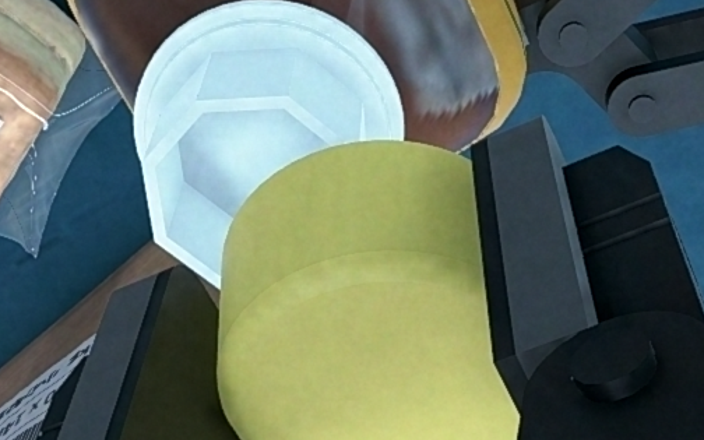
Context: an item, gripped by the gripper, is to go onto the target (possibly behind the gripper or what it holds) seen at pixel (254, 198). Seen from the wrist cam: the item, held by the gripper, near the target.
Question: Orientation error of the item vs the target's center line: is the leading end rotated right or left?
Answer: Left
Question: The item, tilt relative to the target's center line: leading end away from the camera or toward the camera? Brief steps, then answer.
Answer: If it were straight, the item would be seen about 31° from end-on
It's seen about 40° from end-on
Its rear end leans 40 - 31 = 9° away from the camera, so its leading end points toward the camera
Final answer: Toward
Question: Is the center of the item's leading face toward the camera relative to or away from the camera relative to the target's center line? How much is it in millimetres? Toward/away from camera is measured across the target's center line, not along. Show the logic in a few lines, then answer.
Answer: Leading end at (378, 268), target at (254, 198)
Gap along the axis ≈ 17.3 mm
Pushed straight on, it lands at (382, 187)
Its miss has a component of 27.6 px toward the camera
Scale that way ≈ 8.08 px/mm
Offset = 27.6 / 8.08 = 3.4 mm
Final answer: Toward, 3.4 mm
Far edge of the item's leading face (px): (357, 378)
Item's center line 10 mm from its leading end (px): (382, 337)
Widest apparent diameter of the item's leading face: 314 px
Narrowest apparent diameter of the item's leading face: 239 px
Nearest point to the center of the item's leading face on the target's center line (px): (236, 279)
